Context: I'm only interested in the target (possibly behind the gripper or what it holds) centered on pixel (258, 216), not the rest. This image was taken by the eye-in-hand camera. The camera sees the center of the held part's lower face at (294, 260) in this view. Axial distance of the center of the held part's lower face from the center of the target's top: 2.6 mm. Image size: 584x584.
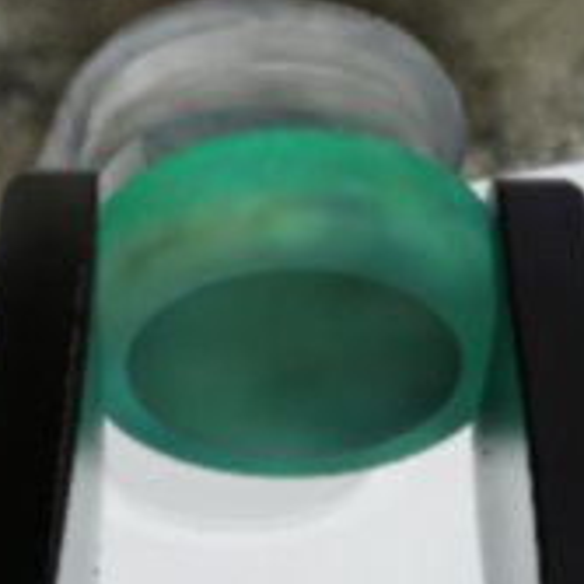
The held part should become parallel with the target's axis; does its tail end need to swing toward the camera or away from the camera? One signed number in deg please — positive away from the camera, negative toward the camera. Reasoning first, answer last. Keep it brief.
Leading end at (294, 260)
10 mm back along its center line: (295, 382)
If it were straight, that would be at (293, 381)
The difference has a component of 0.3 px away from the camera
At about 8.07 px/mm, that's 0.3 / 8.07 = 0.0 mm
Its tail end leans asin(0.0 / 10) = 0° that way
=> 0

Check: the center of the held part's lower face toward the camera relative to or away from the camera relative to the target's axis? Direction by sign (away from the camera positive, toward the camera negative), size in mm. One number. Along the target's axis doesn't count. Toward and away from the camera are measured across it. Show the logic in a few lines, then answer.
Leading end at (294, 260), target at (258, 216)
Gap along the axis ≈ 2.6 mm
Pushed straight on, it lands at (294, 231)
Its miss has a component of 15.0 px away from the camera
Scale that way ≈ 8.28 px/mm
Offset = 15.0 / 8.28 = 1.8 mm
=> 1.8

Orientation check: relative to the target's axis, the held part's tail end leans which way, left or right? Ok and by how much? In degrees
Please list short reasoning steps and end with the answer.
Leading end at (294, 260)
10 mm back along its center line: (295, 382)
If it were straight, that would be at (293, 381)
The difference has a component of 1.7 px right
At about 14.4 px/mm, that's 1.7 / 14.4 = 0.1 mm
Its tail end leans asin(0.1 / 10) = 1° that way, so its leading end points left
=> right, 1°

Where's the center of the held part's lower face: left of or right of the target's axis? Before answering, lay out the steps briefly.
Leading end at (294, 260), target at (258, 216)
Gap along the axis ≈ 2.6 mm
Pushed straight on, it lands at (294, 231)
Its miss has a component of 36.3 px right
Scale that way ≈ 13.37 px/mm
Offset = 36.3 / 13.37 = 2.7 mm
=> right

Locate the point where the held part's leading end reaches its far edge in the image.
(290, 377)

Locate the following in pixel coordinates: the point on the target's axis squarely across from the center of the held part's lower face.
(257, 245)
